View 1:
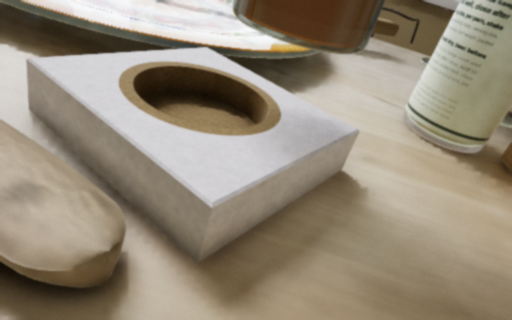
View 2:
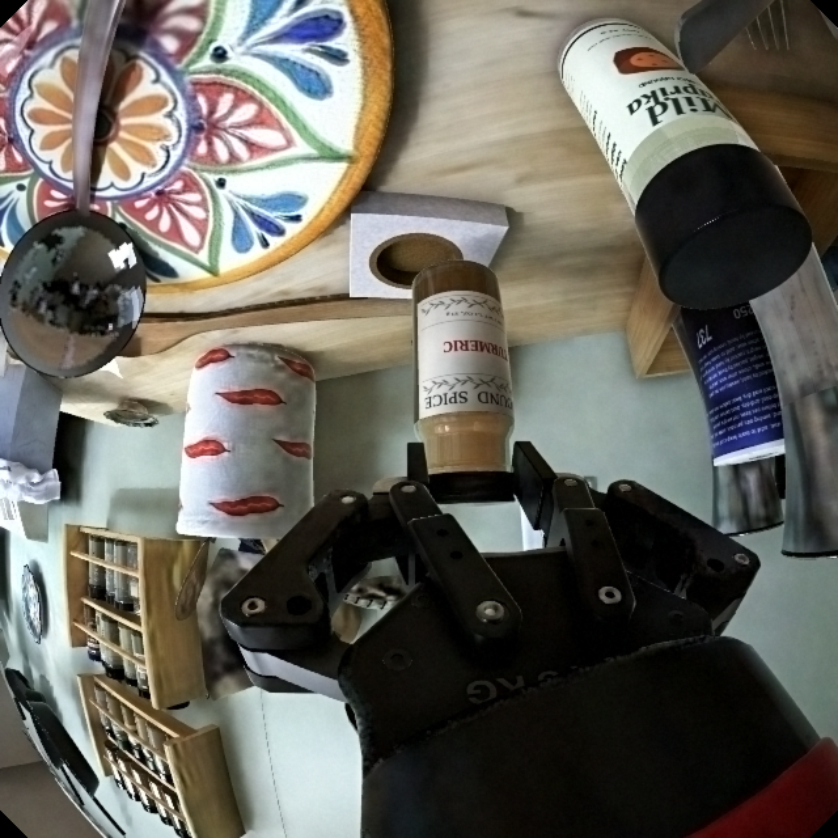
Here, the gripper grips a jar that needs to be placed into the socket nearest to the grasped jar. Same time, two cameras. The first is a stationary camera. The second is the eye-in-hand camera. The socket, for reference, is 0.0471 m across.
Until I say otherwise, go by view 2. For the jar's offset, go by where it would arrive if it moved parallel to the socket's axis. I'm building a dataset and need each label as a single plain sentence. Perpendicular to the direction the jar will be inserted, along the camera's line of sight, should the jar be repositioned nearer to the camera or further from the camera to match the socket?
It should be repositioned further from the camera.
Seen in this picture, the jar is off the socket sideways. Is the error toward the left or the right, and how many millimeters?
Toward the right, 20.9 mm
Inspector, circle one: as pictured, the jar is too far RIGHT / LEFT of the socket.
Right
